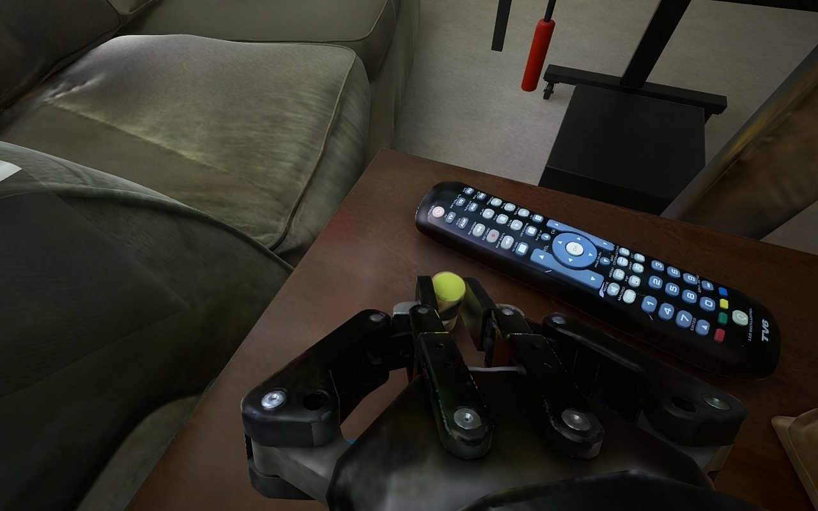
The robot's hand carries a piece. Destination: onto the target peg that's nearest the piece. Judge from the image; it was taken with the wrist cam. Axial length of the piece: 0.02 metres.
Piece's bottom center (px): (442, 303)
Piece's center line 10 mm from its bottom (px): (445, 294)
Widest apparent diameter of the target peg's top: 32 px
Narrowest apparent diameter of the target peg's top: 29 px
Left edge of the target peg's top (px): (426, 303)
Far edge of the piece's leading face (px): (444, 290)
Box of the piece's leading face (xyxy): [426, 289, 458, 318]
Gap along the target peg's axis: 0.17 cm
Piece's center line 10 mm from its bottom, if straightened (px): (444, 295)
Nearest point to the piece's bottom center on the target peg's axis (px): (443, 304)
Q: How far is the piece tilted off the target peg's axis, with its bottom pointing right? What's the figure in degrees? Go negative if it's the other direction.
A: -4
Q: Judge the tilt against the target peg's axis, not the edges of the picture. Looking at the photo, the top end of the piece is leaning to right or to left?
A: right
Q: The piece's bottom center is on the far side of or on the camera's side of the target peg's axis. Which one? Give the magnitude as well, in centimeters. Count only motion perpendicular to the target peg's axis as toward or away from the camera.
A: 0.05 cm to the far side
